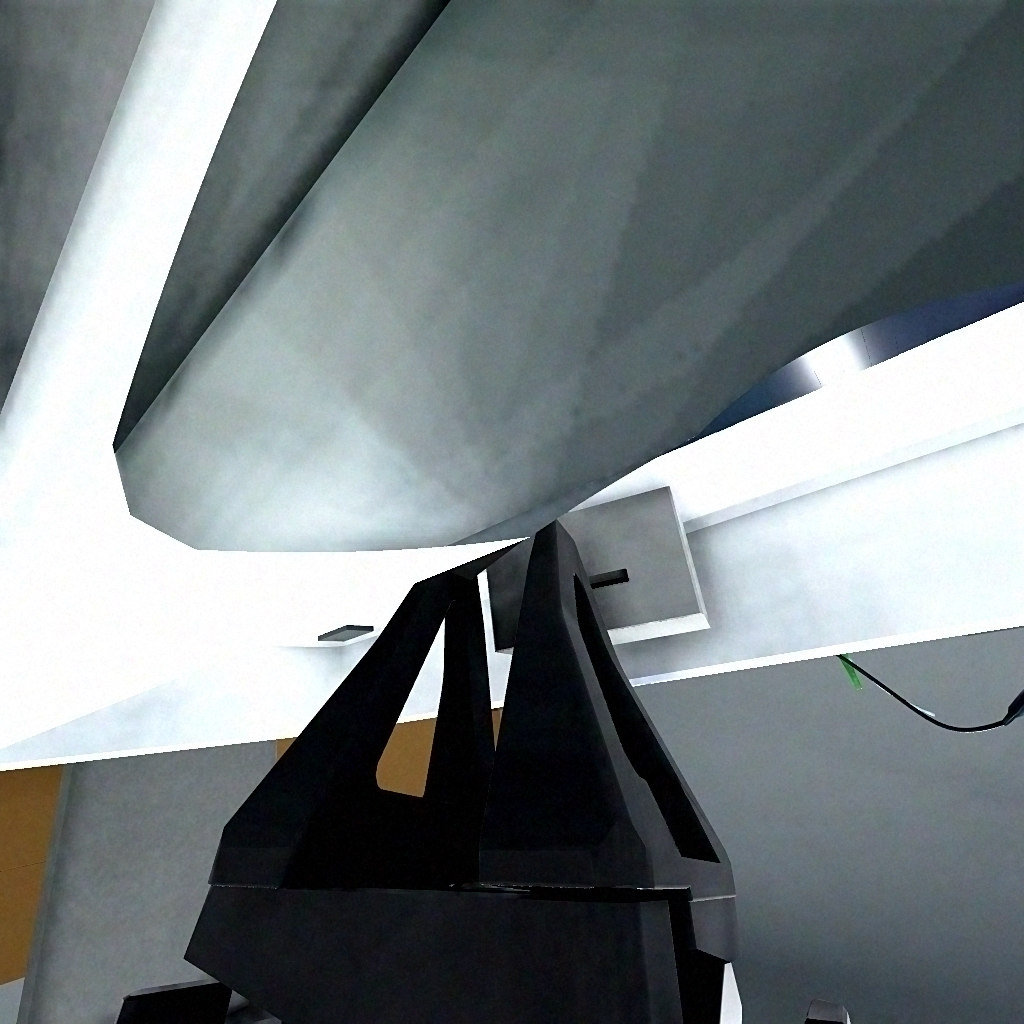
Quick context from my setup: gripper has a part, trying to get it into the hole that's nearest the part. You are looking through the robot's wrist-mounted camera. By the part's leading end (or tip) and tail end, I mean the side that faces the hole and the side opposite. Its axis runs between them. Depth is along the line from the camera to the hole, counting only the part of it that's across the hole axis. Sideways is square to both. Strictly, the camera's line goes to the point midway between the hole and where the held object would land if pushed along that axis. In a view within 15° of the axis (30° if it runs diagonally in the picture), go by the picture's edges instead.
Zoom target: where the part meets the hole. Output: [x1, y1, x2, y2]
[420, 450, 750, 780]
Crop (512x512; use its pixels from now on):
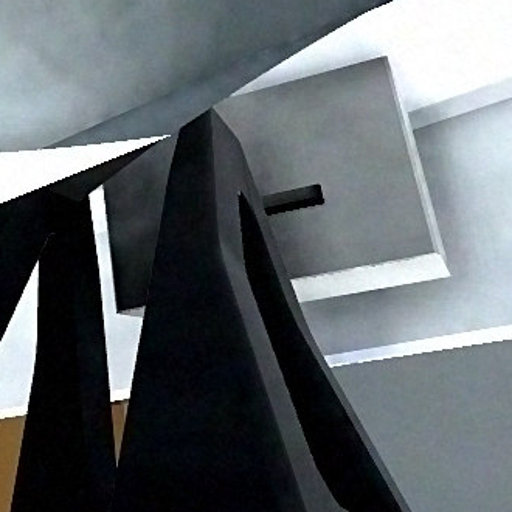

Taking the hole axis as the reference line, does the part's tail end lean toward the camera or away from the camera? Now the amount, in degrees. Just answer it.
away, 3.7°

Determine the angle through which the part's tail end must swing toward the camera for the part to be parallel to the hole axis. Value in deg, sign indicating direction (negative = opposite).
3.7

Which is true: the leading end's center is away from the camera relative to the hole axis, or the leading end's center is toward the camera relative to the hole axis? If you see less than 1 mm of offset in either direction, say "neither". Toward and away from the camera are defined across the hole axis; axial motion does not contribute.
away

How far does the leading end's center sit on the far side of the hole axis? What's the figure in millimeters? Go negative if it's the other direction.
17.6

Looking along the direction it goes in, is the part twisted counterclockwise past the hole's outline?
Yes.

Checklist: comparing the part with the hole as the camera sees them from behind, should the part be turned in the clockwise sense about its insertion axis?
Yes
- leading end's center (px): (137, 149)
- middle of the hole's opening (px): (240, 211)
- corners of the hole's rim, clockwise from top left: (162, 218), (320, 183), (324, 203), (165, 237)
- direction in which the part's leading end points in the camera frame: [0.45, 0.32, 0.84]
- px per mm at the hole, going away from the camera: 5.5
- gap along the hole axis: 11.4 mm
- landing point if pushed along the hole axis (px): (162, 164)
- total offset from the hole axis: 17.6 mm
